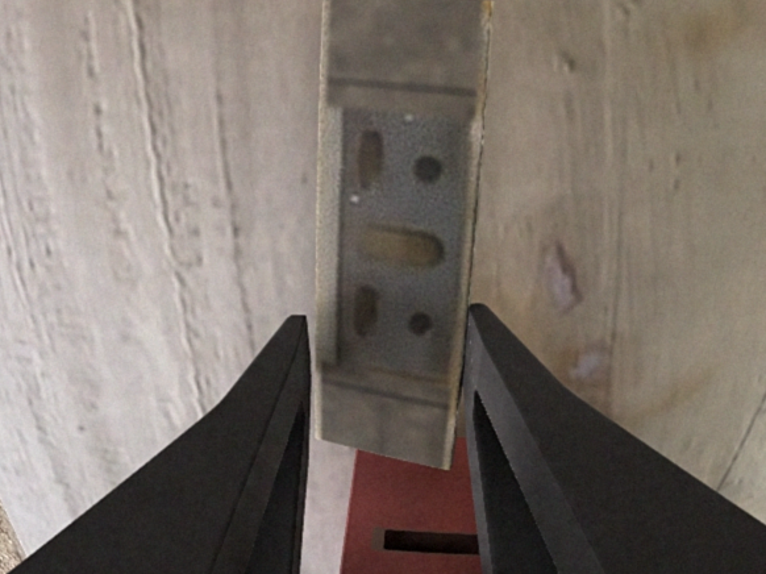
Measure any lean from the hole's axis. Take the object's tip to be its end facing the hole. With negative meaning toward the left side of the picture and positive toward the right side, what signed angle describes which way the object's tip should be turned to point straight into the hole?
-2°

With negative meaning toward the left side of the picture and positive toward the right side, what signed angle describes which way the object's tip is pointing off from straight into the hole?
+2°

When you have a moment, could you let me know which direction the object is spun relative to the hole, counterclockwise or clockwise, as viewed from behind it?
Clockwise

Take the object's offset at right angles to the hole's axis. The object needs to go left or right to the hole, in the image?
Right

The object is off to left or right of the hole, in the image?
Left

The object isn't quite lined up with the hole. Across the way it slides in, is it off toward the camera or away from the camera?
away

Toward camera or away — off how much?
7.1 mm away from the camera.

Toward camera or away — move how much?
7.1 mm toward the camera.

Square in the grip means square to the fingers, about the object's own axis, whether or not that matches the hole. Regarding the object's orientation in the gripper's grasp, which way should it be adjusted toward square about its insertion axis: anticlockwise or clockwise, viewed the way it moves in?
Anticlockwise
